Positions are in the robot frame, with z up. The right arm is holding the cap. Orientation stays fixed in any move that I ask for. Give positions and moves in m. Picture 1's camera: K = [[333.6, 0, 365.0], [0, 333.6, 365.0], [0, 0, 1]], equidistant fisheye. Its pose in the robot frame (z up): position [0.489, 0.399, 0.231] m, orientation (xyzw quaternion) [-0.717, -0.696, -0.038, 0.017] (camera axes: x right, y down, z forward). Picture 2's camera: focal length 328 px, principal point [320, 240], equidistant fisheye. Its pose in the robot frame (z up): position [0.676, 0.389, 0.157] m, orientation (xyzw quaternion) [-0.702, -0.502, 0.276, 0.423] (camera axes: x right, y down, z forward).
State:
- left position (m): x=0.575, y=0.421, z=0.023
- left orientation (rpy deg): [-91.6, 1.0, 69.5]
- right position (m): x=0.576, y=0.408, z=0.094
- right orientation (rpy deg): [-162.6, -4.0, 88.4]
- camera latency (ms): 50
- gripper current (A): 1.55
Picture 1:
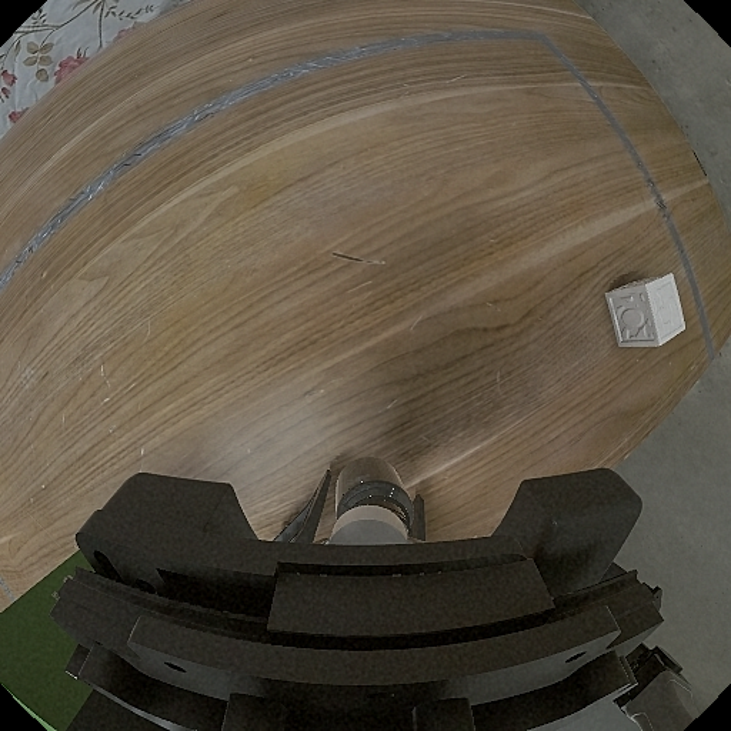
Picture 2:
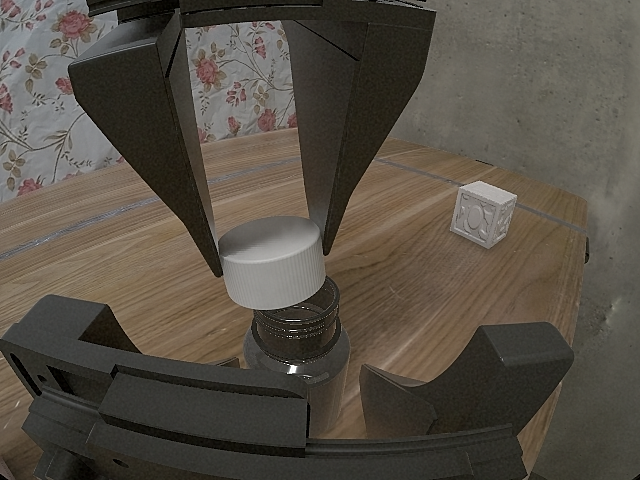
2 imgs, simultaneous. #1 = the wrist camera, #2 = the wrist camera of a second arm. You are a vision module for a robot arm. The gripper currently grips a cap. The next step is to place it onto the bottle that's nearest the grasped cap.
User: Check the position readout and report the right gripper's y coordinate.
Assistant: 0.408
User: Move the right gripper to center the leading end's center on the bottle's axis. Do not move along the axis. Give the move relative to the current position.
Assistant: x=0.004, y=0.007, z=0.000
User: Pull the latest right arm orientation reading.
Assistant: [-162.6, -4.0, 88.4]
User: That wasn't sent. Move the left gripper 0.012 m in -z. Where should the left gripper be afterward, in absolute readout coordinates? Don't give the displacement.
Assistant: x=0.575, y=0.421, z=0.011
